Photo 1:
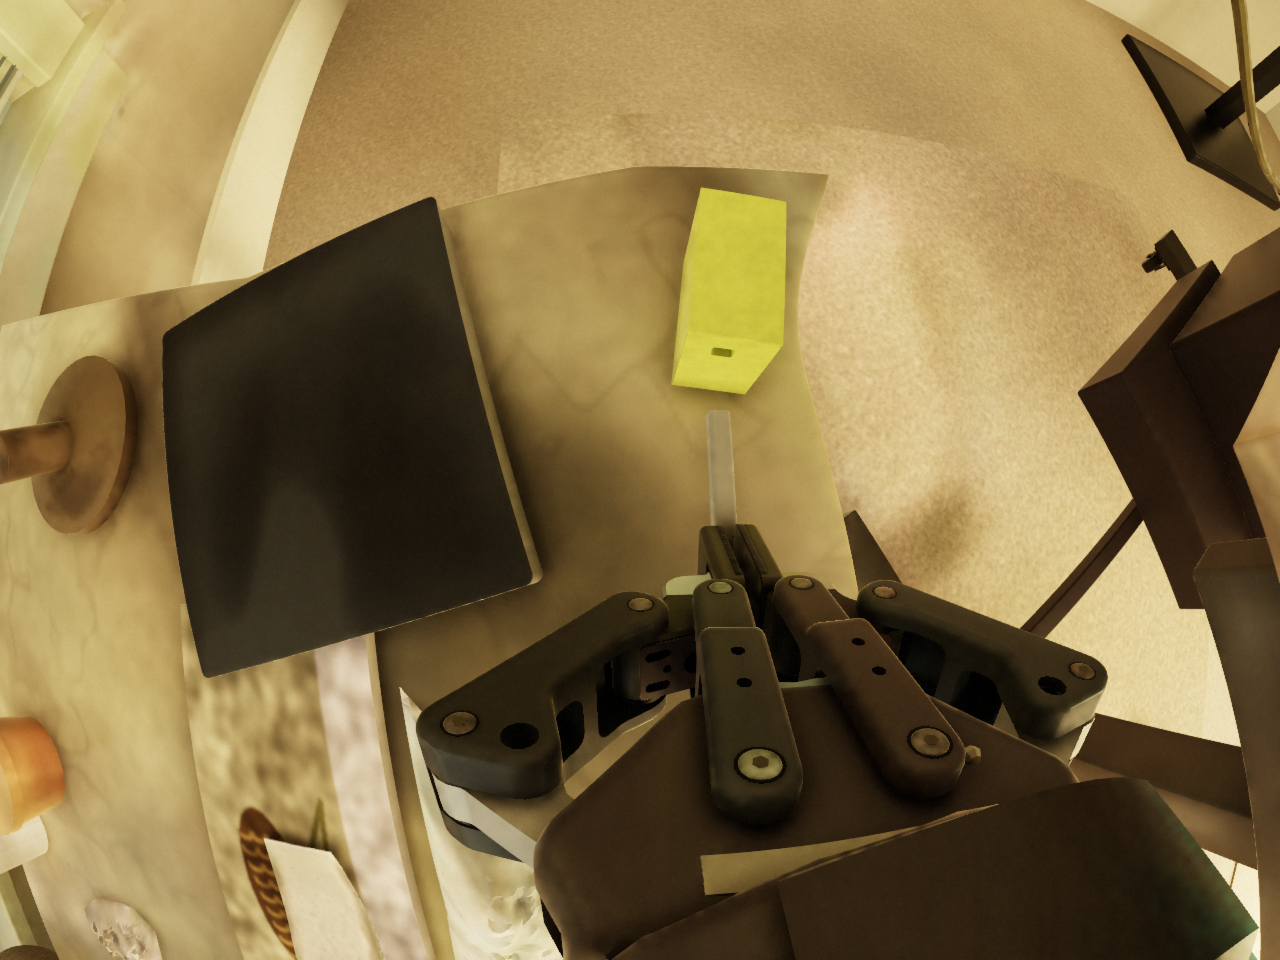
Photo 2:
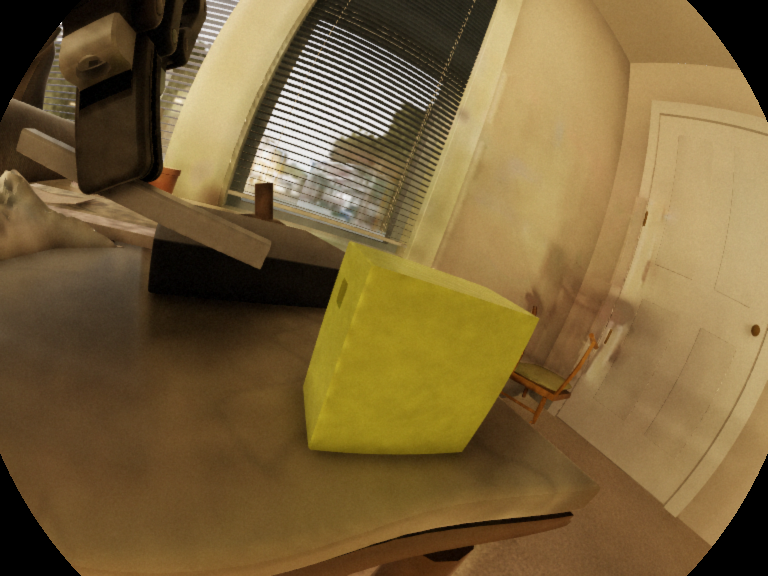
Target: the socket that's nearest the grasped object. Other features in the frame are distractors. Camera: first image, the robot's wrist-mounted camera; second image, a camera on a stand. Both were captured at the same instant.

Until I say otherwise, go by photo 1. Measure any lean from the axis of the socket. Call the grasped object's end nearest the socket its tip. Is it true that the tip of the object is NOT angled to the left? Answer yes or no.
no
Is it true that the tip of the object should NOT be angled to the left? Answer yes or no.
yes
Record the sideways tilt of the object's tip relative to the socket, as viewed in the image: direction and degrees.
Left, 8°
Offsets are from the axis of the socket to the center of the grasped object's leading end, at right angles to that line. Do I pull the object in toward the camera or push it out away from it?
Push it out away from the camera, 4.5 mm.
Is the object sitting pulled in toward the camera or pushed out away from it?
Pulled in toward the camera, 4.5 mm.
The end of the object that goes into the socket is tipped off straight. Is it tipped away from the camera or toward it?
away
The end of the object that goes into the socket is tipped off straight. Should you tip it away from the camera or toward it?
toward
